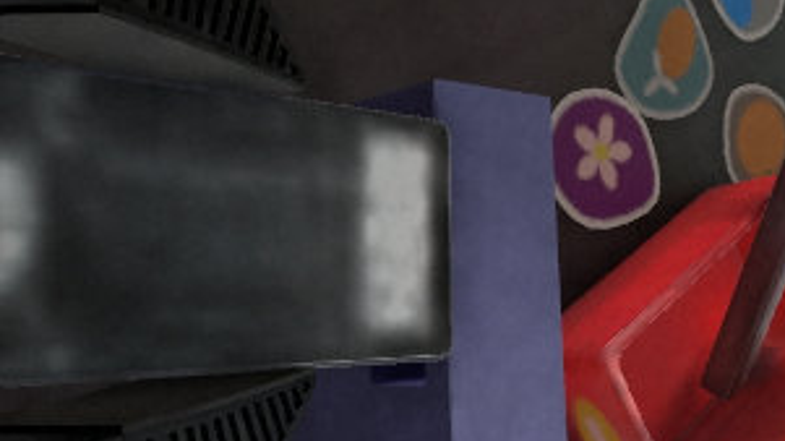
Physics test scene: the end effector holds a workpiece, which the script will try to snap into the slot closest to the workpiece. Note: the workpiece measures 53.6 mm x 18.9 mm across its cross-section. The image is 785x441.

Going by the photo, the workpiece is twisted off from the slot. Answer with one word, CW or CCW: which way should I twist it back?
CCW

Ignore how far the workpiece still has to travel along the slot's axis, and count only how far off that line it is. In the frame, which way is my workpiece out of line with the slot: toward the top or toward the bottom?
top

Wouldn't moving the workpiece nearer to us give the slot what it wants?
No
